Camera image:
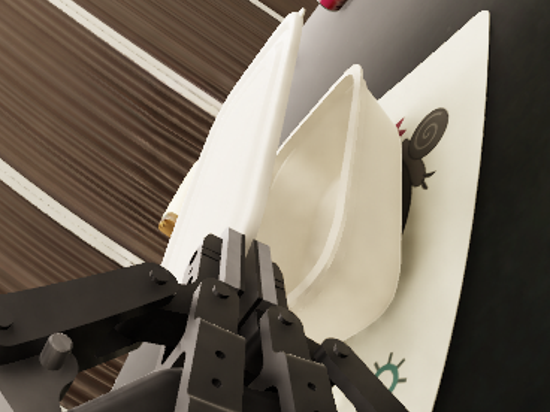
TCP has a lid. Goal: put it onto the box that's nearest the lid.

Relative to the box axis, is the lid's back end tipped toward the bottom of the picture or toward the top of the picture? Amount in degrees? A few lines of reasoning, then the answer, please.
Leading end at [231, 167]
10 mm back along its center line: [215, 159]
If it were straight, that would be at [216, 157]
The difference has a component of 2.0 px toward the bottom of the picture
At about 1.85 px/mm, that's 2.0 / 1.85 = 1.1 mm
Its back end leans asin(1.1 / 10) = 6° that way, so its leading end points toward the top of the picture
So: down, 6°

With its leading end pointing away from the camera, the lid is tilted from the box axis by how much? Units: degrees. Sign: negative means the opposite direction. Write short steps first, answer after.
If it were straight, the lid would be seen about 82° from end-on
It's seen about 78° from end-on
Its back end leans 82 - 78 = 4° nearer to the camera, so its leading end points further from the camera
So: 4

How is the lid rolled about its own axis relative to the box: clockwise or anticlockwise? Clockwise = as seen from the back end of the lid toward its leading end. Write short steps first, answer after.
Across its leading end, its midline runs from [183, 325] to [263, 62]
Matched to the box, that would run from [196, 316] to [253, 75]
So it's rolled about 8° clockwise
So: clockwise

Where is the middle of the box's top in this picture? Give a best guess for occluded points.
[286, 197]

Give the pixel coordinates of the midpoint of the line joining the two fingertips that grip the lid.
[234, 265]

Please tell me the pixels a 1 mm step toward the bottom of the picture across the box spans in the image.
1.8

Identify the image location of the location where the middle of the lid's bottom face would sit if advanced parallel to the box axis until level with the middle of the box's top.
[283, 200]

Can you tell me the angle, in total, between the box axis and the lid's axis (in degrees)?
8°
